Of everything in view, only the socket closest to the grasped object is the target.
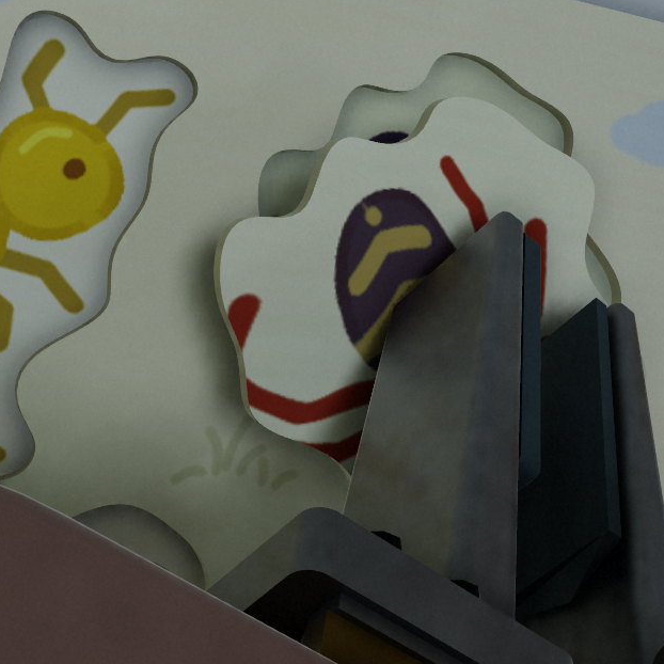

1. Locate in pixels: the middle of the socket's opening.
(453, 259)
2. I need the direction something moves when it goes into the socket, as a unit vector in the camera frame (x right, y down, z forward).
[-0.47, -0.08, 0.88]
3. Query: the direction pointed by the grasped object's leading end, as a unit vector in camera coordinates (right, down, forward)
[-0.47, -0.11, 0.87]
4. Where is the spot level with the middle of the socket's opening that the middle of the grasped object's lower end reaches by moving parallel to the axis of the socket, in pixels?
(371, 325)
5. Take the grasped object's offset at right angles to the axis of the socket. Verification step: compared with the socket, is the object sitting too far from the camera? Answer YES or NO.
NO
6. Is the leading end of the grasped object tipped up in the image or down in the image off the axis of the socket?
up
